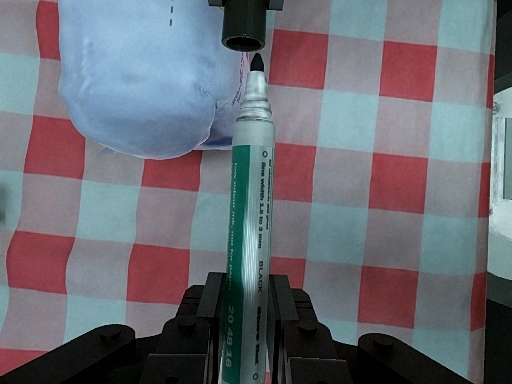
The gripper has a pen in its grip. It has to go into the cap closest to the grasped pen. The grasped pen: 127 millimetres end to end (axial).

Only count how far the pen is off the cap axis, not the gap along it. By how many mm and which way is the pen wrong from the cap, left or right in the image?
5.4 mm right
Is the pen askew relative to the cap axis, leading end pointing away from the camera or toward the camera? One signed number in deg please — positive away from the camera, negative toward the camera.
1
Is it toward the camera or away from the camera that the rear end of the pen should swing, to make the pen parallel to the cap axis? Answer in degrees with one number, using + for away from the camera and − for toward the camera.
1
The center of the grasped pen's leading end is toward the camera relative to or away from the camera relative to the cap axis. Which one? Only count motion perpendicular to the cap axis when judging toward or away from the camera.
Away
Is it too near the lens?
No
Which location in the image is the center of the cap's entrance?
x=243, y=44
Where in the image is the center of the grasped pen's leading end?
x=257, y=53
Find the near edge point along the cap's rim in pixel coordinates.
x=243, y=37
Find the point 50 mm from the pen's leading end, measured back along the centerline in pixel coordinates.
x=251, y=187
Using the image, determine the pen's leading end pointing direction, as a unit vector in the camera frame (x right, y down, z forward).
[0.04, -1.00, 0.04]
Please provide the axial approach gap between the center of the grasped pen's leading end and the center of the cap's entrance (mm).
2.5 mm
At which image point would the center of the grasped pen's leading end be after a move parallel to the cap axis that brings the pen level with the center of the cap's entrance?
x=258, y=47
